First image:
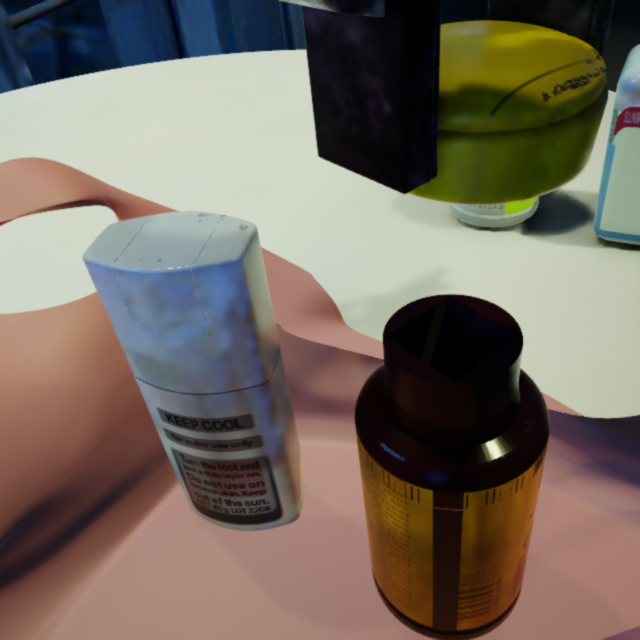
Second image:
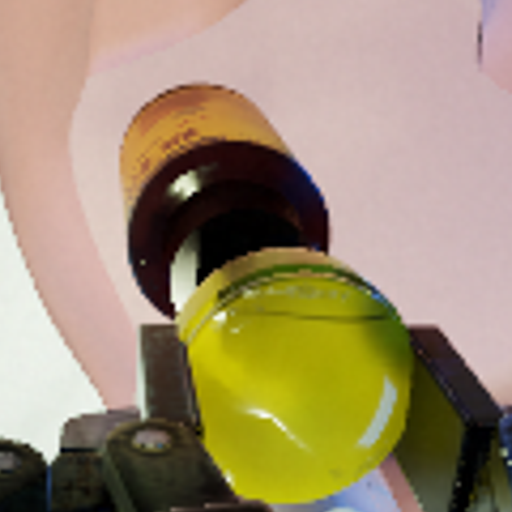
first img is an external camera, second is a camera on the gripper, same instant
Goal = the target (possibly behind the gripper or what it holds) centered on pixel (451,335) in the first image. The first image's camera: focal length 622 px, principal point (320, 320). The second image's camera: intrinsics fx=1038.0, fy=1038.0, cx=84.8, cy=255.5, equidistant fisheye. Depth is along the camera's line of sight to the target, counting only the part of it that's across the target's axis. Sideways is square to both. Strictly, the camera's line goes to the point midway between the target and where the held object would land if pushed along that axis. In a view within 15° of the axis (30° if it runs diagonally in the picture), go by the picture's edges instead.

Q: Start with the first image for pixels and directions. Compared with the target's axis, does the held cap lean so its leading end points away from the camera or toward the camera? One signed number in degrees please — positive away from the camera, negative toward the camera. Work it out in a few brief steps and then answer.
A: Leading end at (472, 143)
10 mm back along its center line: (477, 88)
If it were straight, that would be at (474, 87)
The difference has a component of 1.3 px toward the camera
At about 2.1 px/mm, that's 1.3 / 2.1 = 0.6 mm
Its rear end leans asin(0.6 / 10) = 3° that way, so its leading end points away from the camera
So: +3
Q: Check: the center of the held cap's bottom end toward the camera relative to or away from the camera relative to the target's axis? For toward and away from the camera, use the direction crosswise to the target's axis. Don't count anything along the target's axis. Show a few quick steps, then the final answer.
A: The first image: leading end at (472, 143), target at (451, 335)
The second image: leading end at (281, 363), target at (244, 280)
Let g be the gap along the axis, d the offset away from the first image's camera, and s the offset to the right in the first image
s ≈ 2.8 mm
In the first image it looks 34.7 mm out along the axis: 0.76 g + 0.65 d - 0.01 s = 34.7
In the second image it looks 0.9 mm across the axis (right is positive): -0.96 d - 0.29 s = 0.9
Solving: g = 47.2 mm, d = -1.8 mm
So: toward
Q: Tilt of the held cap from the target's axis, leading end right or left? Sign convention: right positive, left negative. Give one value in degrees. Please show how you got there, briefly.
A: Leading end at (472, 143)
10 mm back along its center line: (477, 88)
If it were straight, that would be at (474, 87)
The difference has a component of 2.6 px right
At about 6.09 px/mm, that's 2.6 / 6.09 = 0.4 mm
Its rear end leans asin(0.4 / 10) = 2° that way, so its leading end points left
So: -2
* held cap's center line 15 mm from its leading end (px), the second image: (299, 398)
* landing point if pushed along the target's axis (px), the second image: (244, 265)
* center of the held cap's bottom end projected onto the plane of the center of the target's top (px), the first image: (463, 341)
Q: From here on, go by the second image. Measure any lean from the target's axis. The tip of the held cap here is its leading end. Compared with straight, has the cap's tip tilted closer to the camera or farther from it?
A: Farther from the camera.
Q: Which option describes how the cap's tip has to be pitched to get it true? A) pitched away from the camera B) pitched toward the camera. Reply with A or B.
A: B
